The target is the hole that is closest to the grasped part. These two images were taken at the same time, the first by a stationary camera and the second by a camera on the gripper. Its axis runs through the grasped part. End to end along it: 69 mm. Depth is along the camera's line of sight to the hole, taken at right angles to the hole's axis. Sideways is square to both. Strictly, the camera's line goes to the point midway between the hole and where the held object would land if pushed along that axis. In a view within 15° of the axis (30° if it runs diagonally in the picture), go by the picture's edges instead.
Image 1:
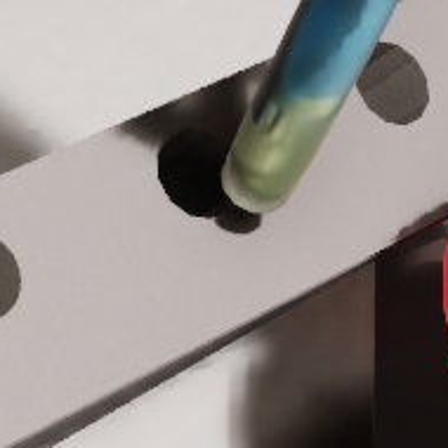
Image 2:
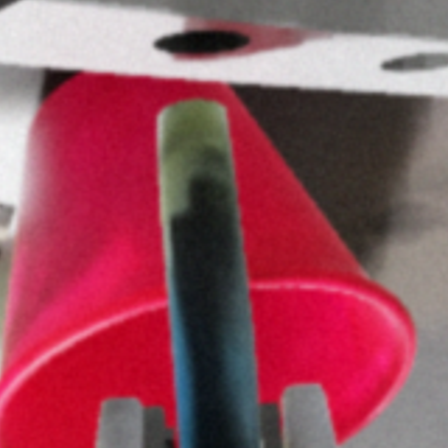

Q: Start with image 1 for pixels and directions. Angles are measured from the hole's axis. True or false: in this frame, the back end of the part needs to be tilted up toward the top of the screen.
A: False
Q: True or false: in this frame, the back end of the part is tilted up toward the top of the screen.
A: True
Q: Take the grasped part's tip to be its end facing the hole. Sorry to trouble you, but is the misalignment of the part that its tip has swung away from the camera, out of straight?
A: Yes
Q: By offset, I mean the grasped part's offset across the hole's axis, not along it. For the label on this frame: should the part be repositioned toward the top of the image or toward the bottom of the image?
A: Top
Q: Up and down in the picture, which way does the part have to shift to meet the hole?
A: Up
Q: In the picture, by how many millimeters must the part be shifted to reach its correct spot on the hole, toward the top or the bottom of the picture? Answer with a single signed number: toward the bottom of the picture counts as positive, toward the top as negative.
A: -5.4 mm
